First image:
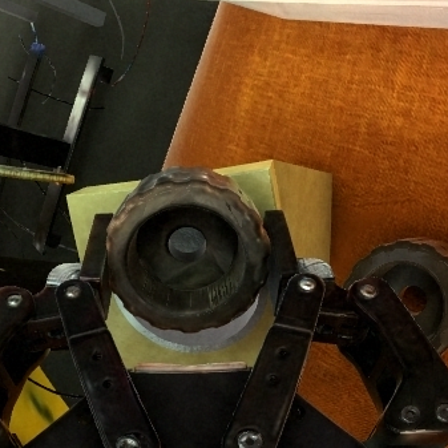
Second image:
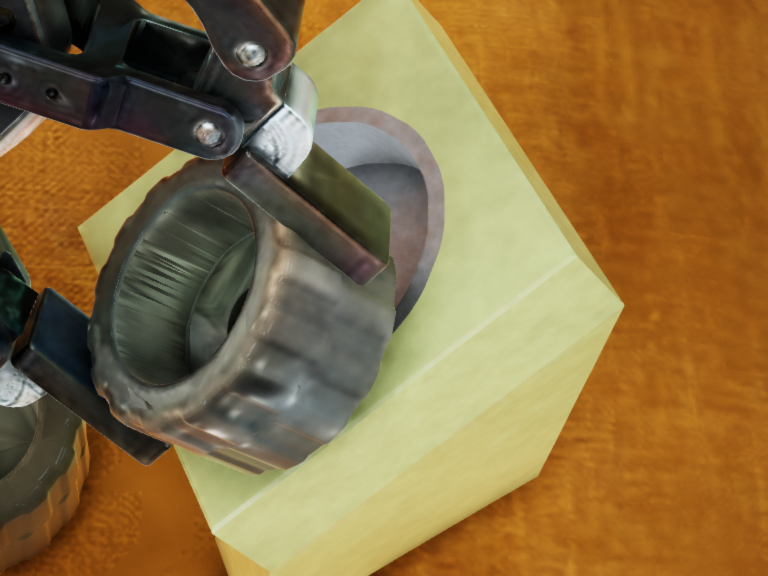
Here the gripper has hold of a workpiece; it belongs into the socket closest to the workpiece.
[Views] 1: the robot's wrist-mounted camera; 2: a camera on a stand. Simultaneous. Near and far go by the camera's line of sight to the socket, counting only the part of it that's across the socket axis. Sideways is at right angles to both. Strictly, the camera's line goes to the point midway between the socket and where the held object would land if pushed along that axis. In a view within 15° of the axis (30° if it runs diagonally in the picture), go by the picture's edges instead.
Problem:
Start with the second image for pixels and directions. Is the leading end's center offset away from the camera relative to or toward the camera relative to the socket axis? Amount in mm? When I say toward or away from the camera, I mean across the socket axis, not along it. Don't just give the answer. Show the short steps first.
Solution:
The second image: leading end at (290, 335), socket at (298, 251)
The first image: leading end at (187, 236), socket at (186, 285)
Let g be the gap along the axis, d the offset away from the second image's camera, and s the offset downward in the second image
s ≈ 14.7 mm
In the second image it looks -10.1 mm out along the axis: 0.7 g + 0.71 d - 0.01 s = -10.1
In the first image it looks -10.2 mm across the axis (right is positive): 0.82 d + 0.57 s = -10.2
Solving: g = 8.8 mm, d = -22.7 mm
=> 22.7 mm toward
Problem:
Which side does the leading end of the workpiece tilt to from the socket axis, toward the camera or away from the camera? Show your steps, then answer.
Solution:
Leading end at (290, 335)
30 mm back along its center line: (183, 286)
If it were straight, that would be at (209, 269)
The difference has a component of 11.3 px away from the camera
At about 3.54 px/mm, that's 11.3 / 3.54 = 3.2 mm
Its back end leans asin(3.2 / 30) = 6° that way, so its leading end points toward the camera
=> toward
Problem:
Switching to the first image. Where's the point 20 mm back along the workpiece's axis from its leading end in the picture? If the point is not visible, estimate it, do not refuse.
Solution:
(186, 252)
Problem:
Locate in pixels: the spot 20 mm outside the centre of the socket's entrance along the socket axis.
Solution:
(174, 304)
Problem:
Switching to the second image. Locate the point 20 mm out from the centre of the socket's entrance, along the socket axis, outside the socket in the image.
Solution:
(247, 207)
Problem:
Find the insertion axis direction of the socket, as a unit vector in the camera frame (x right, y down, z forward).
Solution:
[0.50, 0.45, 0.74]
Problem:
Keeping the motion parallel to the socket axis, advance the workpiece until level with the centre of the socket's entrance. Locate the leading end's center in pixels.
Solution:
(312, 353)
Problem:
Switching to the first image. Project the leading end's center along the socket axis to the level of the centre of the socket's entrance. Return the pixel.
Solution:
(192, 230)
